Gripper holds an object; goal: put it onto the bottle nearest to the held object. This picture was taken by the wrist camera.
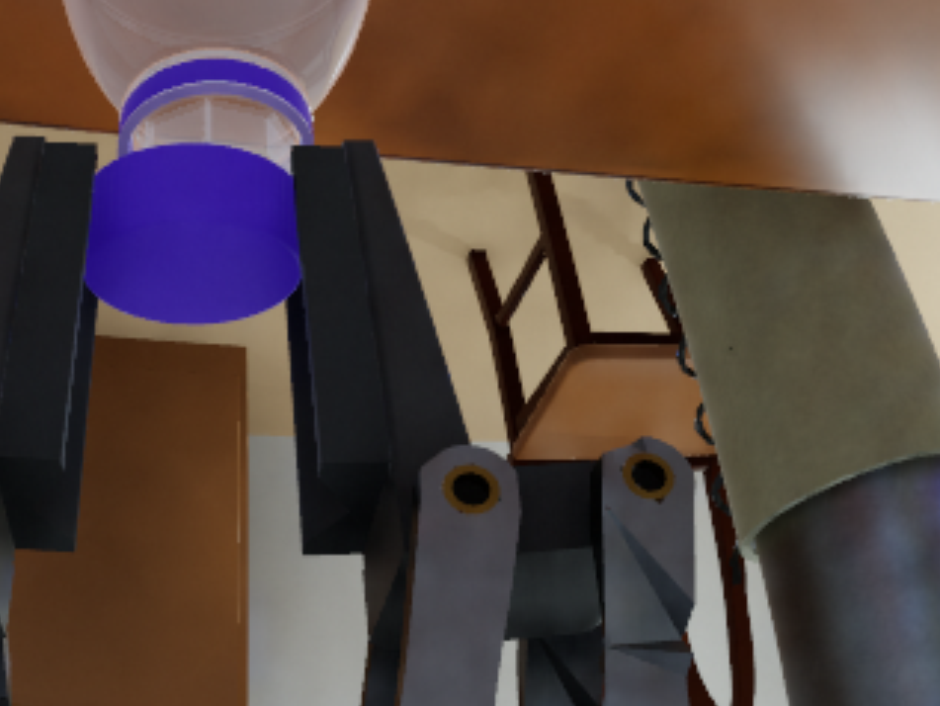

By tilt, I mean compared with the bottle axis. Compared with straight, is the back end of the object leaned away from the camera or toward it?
Away from the camera

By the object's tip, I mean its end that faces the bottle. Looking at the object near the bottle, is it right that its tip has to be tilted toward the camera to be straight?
No

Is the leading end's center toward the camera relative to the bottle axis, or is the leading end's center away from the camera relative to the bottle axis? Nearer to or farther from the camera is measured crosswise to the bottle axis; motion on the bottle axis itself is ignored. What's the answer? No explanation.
toward

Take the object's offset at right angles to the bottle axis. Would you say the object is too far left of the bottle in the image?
Yes

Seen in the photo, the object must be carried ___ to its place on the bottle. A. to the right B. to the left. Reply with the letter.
A
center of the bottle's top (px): [215, 199]
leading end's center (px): [192, 207]
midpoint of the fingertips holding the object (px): [193, 203]
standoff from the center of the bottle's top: 4.7 mm
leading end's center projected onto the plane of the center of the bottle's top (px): [193, 183]
